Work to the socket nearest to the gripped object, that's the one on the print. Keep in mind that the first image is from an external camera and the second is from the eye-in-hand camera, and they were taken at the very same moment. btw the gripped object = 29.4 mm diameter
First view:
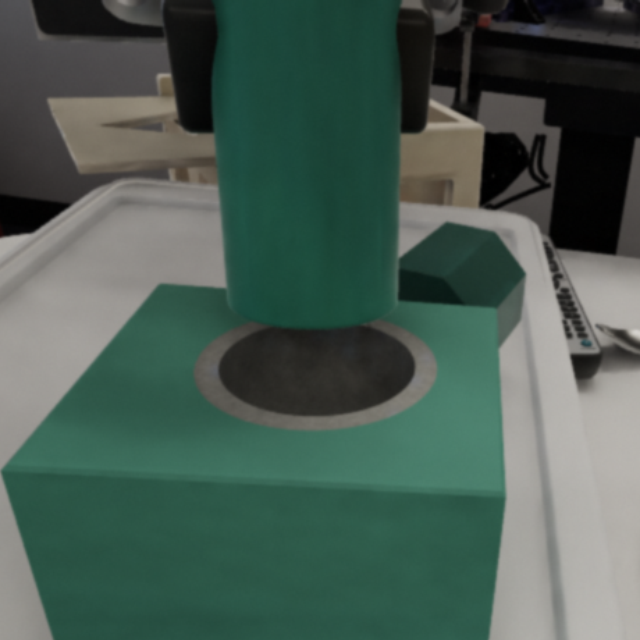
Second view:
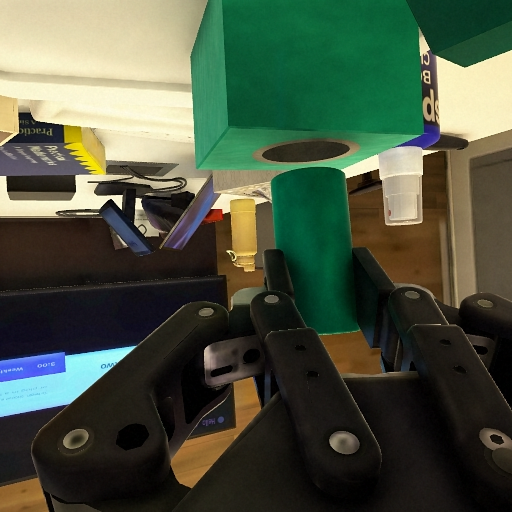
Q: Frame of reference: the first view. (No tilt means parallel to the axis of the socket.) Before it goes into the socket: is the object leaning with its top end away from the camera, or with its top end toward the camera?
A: away
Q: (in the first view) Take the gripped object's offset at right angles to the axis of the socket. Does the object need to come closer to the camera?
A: Yes.
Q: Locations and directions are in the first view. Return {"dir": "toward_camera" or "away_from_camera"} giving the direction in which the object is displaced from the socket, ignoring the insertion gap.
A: {"dir": "away_from_camera"}
